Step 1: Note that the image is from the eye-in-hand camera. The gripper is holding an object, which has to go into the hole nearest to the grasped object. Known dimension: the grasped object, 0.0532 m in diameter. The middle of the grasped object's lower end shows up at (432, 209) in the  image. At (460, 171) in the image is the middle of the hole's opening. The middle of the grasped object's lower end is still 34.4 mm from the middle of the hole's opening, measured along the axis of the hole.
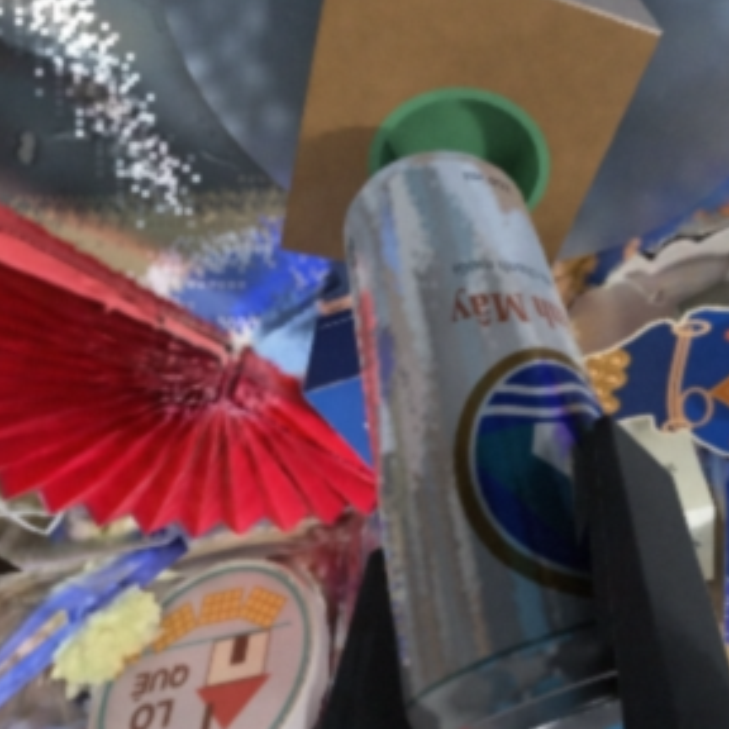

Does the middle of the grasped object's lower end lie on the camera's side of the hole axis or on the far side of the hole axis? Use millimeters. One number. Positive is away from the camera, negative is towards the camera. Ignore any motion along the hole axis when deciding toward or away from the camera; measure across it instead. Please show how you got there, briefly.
Leading end at (432, 209), hole at (460, 171)
Gap along the axis ≈ 34.4 mm
Pushed straight in, it lands at (433, 151)
Its miss has a component of 19.7 px towards the camera
Scale that way ≈ 2.5 px/mm
Offset = 19.7 / 2.5 = 7.9 mm
So: -7.9
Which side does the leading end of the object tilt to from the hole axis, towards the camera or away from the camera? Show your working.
If it were straight, the object would be seen about 35° from end-on
It's seen about 46° from end-on
Its rear end leans 46 - 35 = 11° away from the camera, so its leading end points towards the camera
So: Towards
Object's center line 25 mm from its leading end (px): (448, 271)
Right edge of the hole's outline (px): (539, 170)
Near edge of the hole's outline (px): (459, 98)
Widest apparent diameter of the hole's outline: 160 px
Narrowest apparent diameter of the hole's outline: 136 px
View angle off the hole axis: 32 deg
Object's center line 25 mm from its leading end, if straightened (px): (432, 261)
